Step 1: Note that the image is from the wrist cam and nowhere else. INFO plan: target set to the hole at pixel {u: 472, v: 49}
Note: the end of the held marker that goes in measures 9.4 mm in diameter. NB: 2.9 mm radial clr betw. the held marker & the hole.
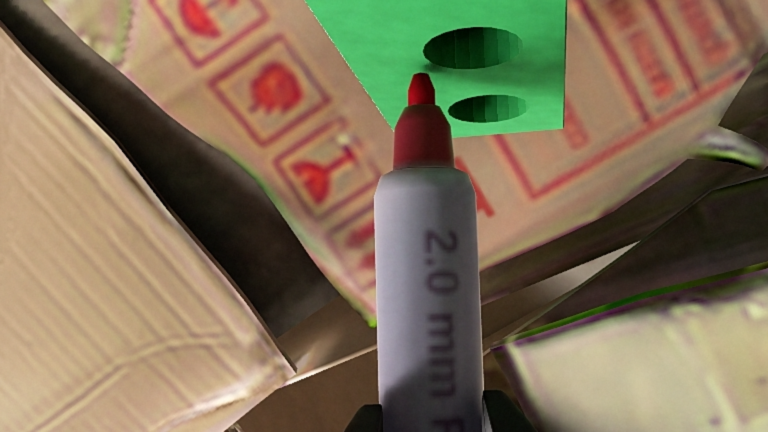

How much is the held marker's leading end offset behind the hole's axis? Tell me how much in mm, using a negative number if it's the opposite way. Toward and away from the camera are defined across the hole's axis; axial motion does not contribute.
5.7
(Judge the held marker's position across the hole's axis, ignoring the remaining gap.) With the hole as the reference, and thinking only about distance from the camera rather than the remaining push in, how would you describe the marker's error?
Further from the camera than the target
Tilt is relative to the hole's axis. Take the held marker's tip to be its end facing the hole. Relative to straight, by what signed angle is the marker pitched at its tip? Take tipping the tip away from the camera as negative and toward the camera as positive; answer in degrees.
+5°
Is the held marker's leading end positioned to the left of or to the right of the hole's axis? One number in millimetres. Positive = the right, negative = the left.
-8.2
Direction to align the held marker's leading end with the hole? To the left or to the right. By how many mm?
right, 8.2 mm
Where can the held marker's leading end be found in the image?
[420, 72]
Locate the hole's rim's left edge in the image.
[422, 52]
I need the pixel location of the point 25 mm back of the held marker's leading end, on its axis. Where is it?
[425, 227]
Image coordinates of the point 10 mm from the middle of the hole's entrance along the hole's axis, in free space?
[475, 111]
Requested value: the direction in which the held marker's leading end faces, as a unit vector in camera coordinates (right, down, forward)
[-0.03, -0.99, 0.12]
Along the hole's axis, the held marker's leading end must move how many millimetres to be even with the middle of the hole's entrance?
0.9 mm
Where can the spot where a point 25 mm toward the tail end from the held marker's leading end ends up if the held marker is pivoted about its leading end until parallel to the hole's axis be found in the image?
[424, 224]
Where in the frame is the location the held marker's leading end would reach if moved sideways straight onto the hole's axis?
[472, 54]
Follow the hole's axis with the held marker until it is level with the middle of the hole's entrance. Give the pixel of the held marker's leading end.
[420, 67]
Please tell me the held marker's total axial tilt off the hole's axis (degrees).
5 degrees
